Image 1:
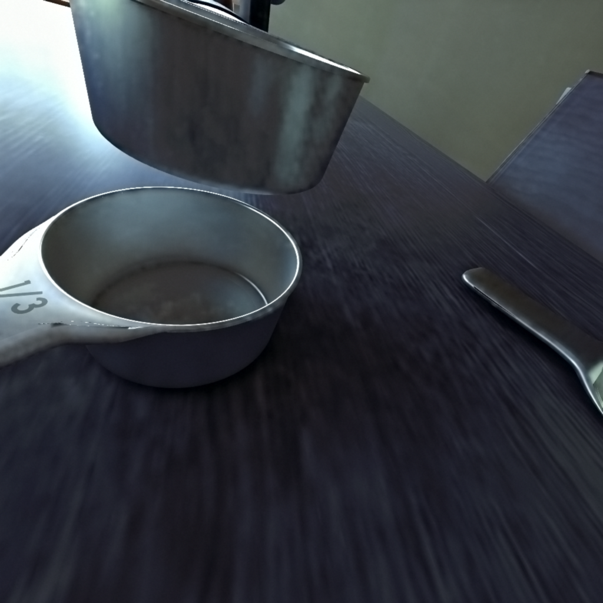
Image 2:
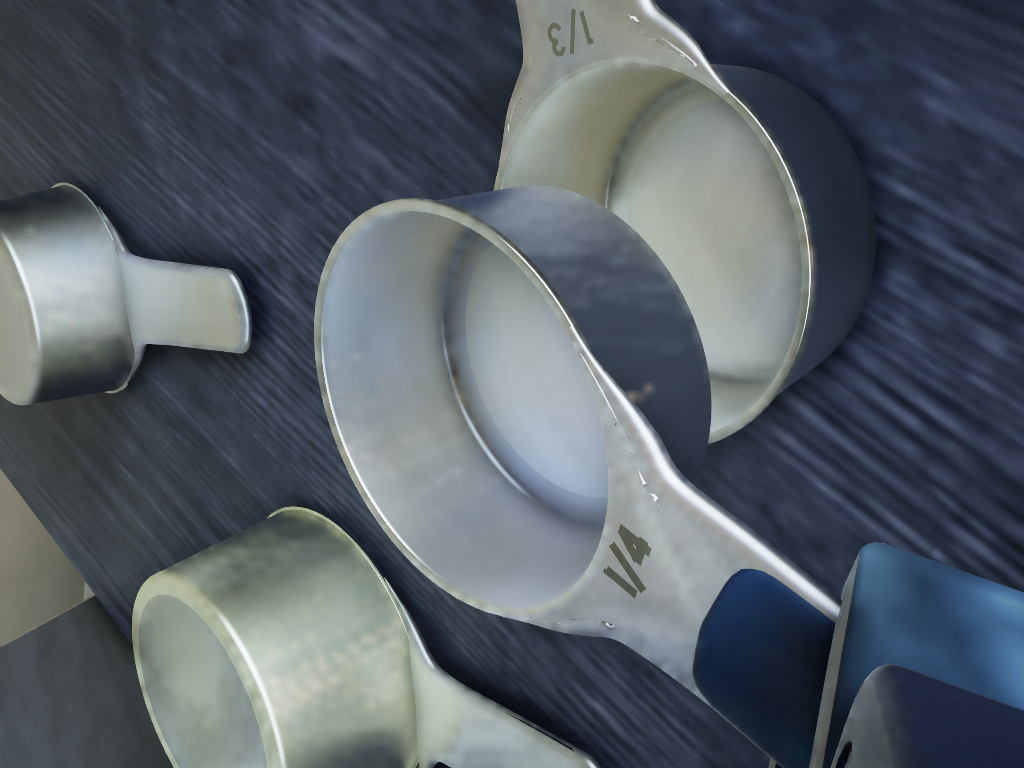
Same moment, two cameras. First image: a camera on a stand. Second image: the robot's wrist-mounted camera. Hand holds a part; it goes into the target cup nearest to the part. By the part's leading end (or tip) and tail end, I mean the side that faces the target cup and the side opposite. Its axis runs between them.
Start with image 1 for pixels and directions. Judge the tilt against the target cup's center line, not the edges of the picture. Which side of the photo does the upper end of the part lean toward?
The right.
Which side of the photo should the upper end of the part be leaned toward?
The left.
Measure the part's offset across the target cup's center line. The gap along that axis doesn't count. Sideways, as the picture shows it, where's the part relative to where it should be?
Too far right
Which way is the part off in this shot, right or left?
It's off to the right.
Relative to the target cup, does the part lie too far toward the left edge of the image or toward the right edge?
It lies too far toward the right edge.
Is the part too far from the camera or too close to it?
Too far from the camera, by 9.4 mm.
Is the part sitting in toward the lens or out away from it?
out
